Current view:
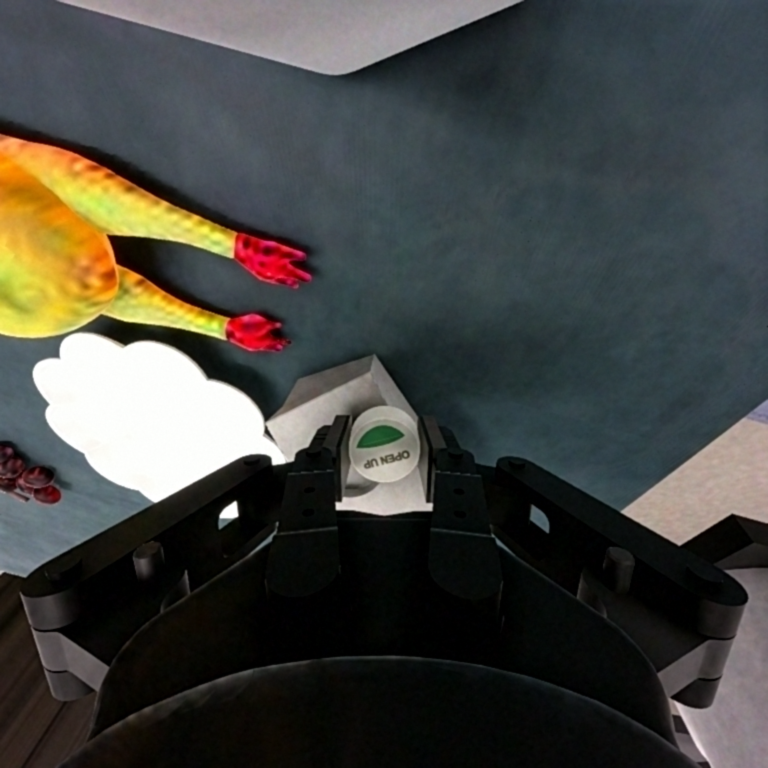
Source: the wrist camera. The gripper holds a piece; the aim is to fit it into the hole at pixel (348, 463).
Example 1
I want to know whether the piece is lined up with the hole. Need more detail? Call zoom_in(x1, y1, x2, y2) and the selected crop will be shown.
zoom_in(250, 310, 540, 600)
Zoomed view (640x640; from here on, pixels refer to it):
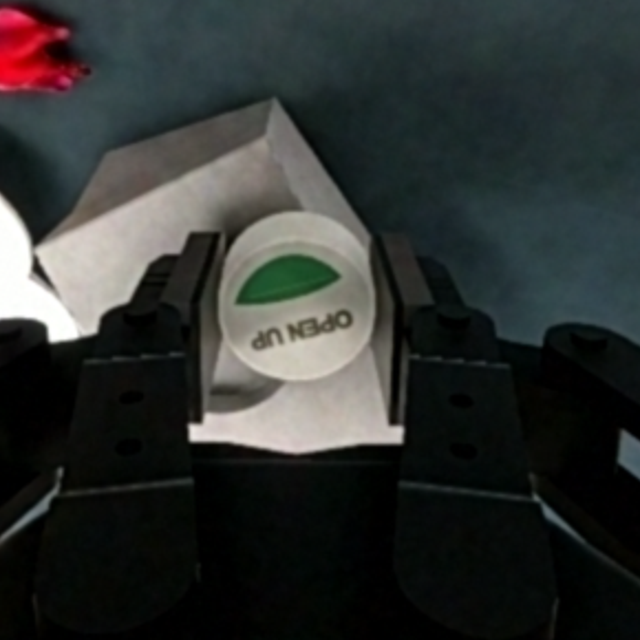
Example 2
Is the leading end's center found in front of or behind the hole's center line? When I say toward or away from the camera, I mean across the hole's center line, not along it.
In front
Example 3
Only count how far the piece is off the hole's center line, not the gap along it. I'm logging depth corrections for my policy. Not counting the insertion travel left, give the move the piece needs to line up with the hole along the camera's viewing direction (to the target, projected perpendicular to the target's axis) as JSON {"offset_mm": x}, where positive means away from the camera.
{"offset_mm": 17.2}
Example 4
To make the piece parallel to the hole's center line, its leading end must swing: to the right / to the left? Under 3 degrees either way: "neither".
neither
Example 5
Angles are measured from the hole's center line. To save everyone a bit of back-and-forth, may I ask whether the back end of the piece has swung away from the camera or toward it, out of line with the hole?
Away
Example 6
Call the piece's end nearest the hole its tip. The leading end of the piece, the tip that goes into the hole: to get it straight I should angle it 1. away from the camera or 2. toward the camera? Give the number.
1
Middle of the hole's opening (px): (218, 338)
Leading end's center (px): (296, 281)
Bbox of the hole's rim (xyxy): [135, 258, 300, 414]
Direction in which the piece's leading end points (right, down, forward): [0.00, -0.26, 0.96]
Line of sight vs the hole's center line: 25 degrees
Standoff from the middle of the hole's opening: 6.0 mm
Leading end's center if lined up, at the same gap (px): (215, 349)
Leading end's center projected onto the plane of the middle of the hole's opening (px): (296, 272)
